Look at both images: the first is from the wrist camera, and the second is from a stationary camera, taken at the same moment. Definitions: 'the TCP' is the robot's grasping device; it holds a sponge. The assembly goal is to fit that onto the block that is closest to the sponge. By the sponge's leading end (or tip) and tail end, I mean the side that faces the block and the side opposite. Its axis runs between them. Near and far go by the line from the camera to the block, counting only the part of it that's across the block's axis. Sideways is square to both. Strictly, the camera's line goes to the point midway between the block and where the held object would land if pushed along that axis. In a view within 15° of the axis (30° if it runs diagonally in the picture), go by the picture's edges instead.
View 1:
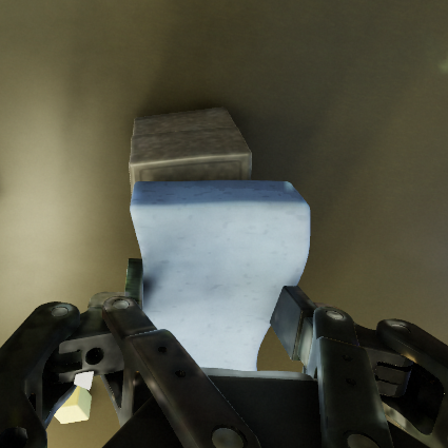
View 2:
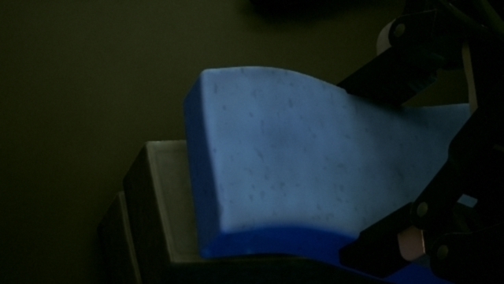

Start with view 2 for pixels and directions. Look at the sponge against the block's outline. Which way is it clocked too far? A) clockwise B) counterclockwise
A

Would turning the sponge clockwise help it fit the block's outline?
No.

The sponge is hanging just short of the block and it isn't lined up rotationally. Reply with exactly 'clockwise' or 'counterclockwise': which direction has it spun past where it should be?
clockwise

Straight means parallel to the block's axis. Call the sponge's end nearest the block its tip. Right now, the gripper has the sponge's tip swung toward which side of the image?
Left

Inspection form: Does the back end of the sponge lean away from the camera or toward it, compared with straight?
The back end leans 2° away from the camera.

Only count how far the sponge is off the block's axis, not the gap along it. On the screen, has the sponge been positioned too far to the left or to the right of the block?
It has been positioned too far to the right.

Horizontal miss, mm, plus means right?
2.1 mm

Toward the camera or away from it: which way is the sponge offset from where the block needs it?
Toward
